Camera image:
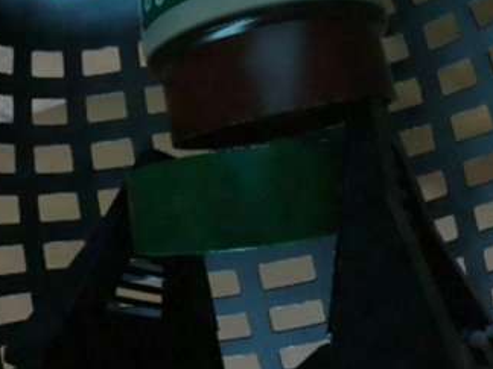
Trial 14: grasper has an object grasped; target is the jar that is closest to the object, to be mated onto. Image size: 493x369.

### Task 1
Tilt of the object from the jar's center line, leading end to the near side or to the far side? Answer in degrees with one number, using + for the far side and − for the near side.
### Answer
6
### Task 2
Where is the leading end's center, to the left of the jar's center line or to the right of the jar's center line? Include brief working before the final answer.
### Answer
Leading end at (253, 168), jar at (286, 127)
Gap along the axis ≈ 8.5 mm
Pushed straight on, it lands at (247, 138)
Its miss has a component of 40.8 px left
Scale that way ≈ 3.79 px/mm
Offset = 40.8 / 3.79 = 10.8 mm
Answer: left
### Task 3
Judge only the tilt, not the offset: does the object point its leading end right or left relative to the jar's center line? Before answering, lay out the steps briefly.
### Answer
Leading end at (253, 168)
20 mm back along its center line: (263, 241)
If it were straight, that would be at (268, 240)
The difference has a component of 4.9 px left
At about 3.84 px/mm, that's 4.9 / 3.84 = 1.3 mm
Its tail end leans asin(1.3 / 20) = 4° that way, so its leading end points right
Answer: right
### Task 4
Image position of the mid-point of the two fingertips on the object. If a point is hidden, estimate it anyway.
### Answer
(253, 132)
